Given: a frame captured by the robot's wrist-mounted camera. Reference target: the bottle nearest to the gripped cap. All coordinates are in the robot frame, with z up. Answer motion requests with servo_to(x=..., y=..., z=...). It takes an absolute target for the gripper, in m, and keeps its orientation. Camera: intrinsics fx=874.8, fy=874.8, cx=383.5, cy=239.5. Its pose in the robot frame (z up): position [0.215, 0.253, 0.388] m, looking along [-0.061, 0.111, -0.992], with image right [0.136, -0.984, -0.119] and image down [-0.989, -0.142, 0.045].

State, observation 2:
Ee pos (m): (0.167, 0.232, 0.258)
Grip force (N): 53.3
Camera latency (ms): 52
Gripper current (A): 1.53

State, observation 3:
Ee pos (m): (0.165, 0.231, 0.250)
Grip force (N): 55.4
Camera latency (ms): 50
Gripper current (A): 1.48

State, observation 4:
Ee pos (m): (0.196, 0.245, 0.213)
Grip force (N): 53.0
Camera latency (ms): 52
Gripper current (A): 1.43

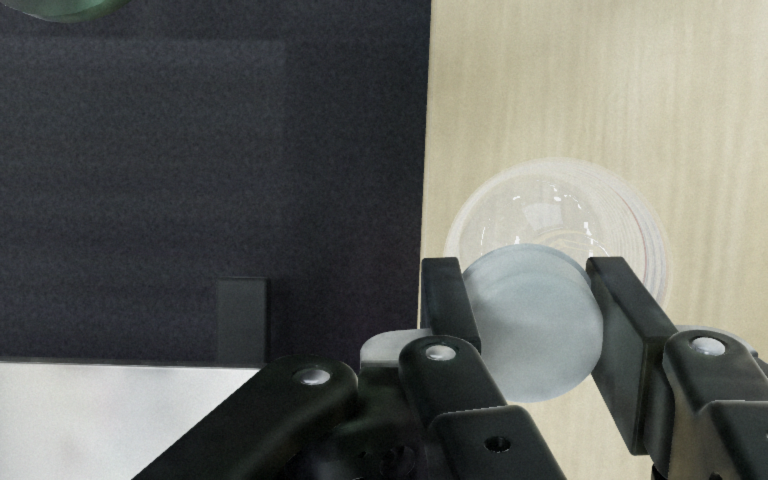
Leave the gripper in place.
servo_to(x=0.196, y=0.245, z=0.213)

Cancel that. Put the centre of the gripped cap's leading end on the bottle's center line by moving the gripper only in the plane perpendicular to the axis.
servo_to(x=0.199, y=0.233, z=0.213)
